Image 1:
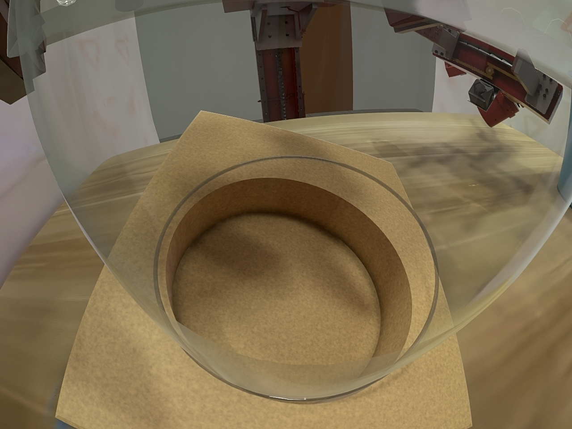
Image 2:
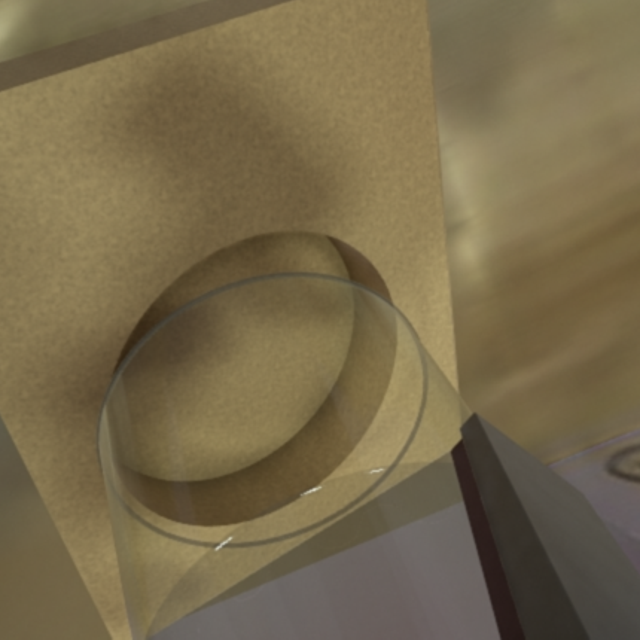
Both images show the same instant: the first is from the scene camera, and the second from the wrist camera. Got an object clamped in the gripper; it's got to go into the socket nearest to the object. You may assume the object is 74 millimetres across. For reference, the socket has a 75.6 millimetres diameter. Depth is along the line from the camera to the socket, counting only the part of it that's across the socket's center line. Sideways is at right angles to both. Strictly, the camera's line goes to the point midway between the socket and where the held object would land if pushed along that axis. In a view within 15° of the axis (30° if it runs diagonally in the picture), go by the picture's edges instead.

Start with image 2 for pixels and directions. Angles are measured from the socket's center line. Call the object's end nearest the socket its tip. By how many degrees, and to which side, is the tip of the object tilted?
14° to the right

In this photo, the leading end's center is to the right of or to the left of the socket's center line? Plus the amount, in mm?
5 mm left

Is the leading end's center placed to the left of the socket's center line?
Yes
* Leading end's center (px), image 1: (300, 242)
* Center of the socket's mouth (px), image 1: (304, 265)
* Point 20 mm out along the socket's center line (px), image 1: (333, 218)
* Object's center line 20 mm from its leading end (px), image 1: (307, 179)
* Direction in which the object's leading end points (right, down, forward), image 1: [-0.03, 0.68, 0.73]
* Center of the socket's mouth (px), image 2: (265, 387)
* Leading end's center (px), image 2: (270, 422)
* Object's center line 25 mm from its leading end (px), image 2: (305, 505)
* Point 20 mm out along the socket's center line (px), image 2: (312, 432)
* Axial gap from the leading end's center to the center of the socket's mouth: 10 mm
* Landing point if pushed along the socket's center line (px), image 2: (248, 398)
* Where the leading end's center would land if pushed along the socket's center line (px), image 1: (288, 264)
